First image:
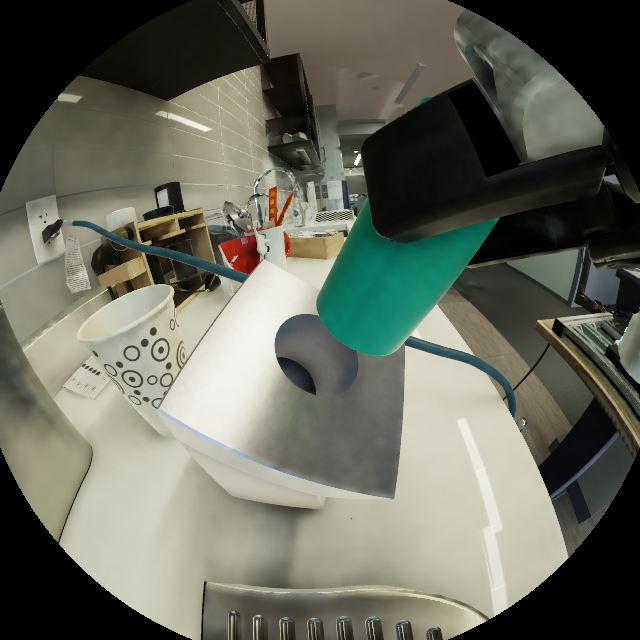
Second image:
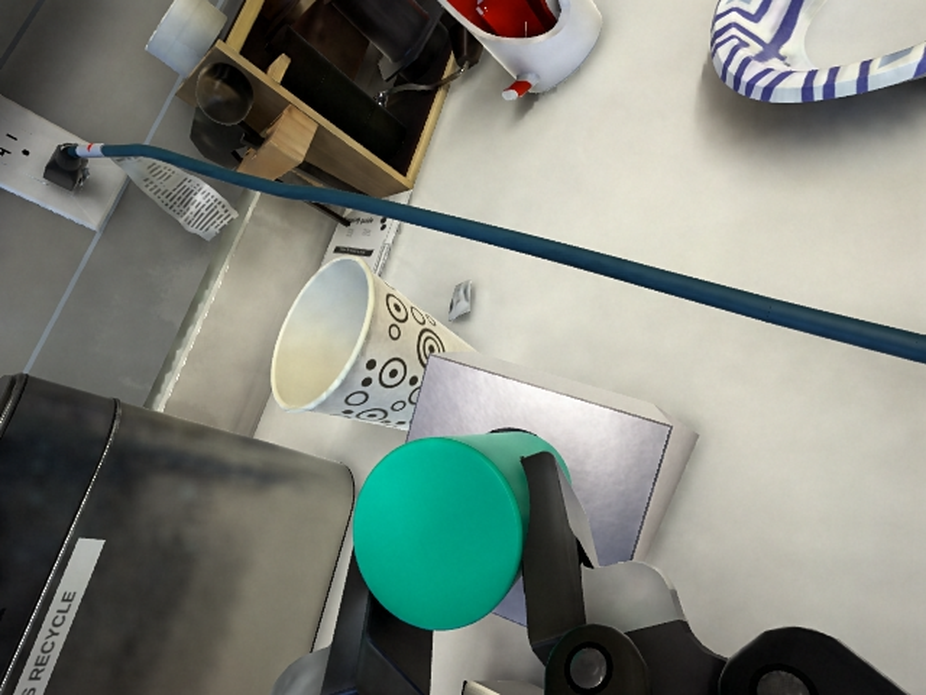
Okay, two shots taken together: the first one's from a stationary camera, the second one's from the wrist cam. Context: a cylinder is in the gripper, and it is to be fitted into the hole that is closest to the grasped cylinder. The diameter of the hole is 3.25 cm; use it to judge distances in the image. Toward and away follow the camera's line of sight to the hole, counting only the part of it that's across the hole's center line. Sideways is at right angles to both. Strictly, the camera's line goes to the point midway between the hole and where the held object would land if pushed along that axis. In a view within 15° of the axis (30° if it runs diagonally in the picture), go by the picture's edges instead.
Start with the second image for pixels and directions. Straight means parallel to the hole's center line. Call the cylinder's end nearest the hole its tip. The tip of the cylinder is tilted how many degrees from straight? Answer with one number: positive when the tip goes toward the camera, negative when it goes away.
-4°
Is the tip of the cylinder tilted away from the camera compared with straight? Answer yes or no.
yes
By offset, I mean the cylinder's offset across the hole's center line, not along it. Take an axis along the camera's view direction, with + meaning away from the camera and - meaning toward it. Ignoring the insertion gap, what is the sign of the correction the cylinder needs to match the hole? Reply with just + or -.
+
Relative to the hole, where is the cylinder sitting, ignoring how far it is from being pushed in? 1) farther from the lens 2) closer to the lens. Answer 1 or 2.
2
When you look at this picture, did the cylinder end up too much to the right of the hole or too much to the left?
right
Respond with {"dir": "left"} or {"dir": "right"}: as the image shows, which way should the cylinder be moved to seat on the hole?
{"dir": "left"}
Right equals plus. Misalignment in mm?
2.6 mm
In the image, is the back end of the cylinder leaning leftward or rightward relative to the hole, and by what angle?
Leftward, 9°
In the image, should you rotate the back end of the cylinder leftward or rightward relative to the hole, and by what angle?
Rightward, 9°
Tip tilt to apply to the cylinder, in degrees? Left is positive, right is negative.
+9°
